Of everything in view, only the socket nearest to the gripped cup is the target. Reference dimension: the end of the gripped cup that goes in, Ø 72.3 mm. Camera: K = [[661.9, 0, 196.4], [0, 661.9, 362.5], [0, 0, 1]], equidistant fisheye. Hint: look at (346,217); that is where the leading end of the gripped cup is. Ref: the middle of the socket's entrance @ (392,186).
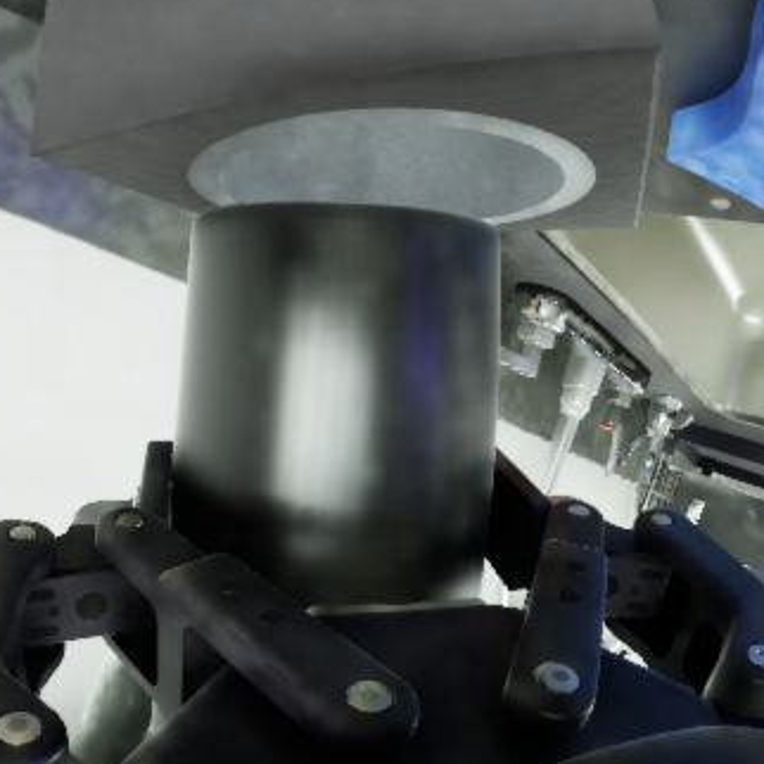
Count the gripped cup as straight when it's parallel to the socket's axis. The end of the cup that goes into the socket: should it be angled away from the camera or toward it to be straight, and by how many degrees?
Away from the camera, 8°
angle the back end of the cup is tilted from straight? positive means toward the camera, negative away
-8°
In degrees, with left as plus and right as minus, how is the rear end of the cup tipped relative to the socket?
+2°
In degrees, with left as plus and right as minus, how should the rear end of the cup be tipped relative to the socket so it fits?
-2°
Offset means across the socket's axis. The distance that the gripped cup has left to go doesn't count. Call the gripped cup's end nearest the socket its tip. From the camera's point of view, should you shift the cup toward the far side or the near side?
The near side
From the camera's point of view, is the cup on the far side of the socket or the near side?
The far side
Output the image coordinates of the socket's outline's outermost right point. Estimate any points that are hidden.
(558,192)
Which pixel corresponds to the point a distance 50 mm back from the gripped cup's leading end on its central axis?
(335,435)
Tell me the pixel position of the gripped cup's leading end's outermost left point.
(200,213)
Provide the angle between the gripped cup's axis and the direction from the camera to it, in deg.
85°
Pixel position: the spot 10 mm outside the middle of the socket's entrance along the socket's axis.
(392,231)
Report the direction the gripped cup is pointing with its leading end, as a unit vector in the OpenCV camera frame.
[0.03, -0.99, -0.14]
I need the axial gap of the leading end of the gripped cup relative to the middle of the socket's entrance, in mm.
5.2 mm
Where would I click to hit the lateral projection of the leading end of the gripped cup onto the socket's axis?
(392,209)
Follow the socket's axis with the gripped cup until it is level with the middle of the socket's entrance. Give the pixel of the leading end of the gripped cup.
(346,195)
